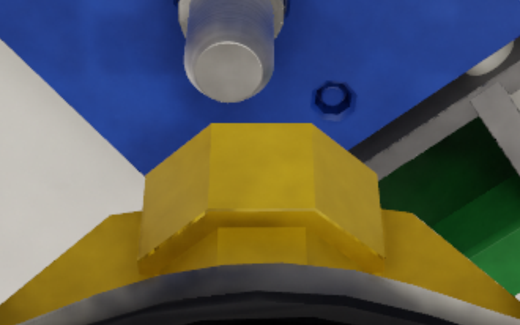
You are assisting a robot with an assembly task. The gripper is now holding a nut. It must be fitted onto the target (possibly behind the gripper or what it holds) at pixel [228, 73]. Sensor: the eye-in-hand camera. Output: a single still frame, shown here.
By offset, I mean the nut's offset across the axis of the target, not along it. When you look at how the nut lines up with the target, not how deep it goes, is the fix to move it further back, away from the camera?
No
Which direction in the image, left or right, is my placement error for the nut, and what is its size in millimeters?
Right, 6 mm
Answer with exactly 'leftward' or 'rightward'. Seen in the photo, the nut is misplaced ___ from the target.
rightward
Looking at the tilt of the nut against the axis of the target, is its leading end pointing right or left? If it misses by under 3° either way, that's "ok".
ok
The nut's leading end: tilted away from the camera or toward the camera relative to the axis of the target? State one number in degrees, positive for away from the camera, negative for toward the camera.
-10
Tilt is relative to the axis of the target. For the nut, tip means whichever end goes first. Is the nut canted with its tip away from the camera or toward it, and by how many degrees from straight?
Tip toward the camera, 10°
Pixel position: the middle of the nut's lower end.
(262, 205)
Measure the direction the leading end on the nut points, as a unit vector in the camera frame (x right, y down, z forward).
[-0.06, -0.71, 0.71]
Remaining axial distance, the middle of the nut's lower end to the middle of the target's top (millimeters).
37 mm
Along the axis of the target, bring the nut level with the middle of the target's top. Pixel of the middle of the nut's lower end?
(262, 86)
